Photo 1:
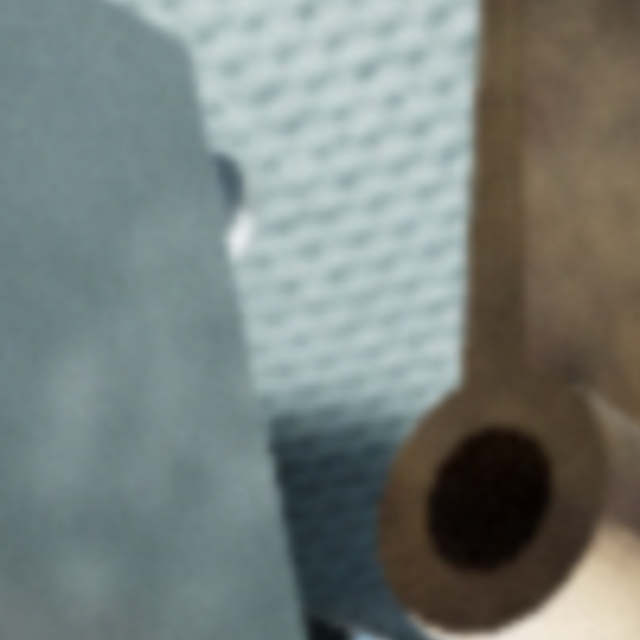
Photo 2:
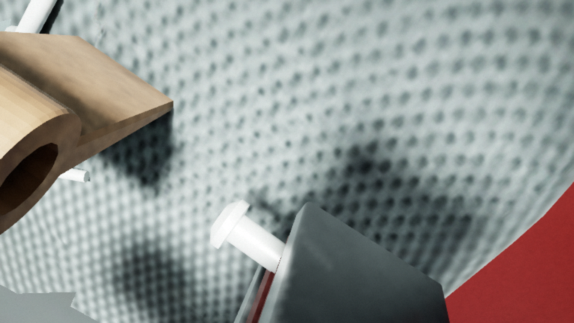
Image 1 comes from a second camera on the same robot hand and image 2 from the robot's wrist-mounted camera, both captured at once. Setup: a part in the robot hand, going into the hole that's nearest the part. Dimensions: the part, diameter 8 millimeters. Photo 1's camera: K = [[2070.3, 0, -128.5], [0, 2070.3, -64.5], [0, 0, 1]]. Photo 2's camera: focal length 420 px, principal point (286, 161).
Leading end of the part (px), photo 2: (220, 216)
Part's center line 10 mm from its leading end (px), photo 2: (275, 255)
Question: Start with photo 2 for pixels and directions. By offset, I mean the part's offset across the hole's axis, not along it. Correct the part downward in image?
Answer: Yes
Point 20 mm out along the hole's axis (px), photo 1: (278, 371)
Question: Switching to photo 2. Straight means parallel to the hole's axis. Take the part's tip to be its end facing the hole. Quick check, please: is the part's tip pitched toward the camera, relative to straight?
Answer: No
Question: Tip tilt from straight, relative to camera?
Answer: 7° away from the camera.
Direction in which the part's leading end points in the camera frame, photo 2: [-0.82, -0.58, 0.02]
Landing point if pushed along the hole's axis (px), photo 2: (90, 132)
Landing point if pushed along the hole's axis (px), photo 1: (444, 358)
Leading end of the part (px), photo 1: (229, 220)
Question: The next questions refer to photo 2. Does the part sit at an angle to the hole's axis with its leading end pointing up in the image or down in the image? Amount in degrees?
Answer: Up, 3°
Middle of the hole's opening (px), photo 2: (26, 179)
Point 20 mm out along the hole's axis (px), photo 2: (171, 269)
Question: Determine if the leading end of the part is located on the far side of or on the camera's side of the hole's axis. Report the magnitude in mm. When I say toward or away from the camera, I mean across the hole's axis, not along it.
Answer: Far side, 7.9 mm
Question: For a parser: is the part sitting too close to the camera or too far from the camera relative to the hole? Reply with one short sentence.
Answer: It is too far from the camera.
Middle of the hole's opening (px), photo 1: (487, 498)
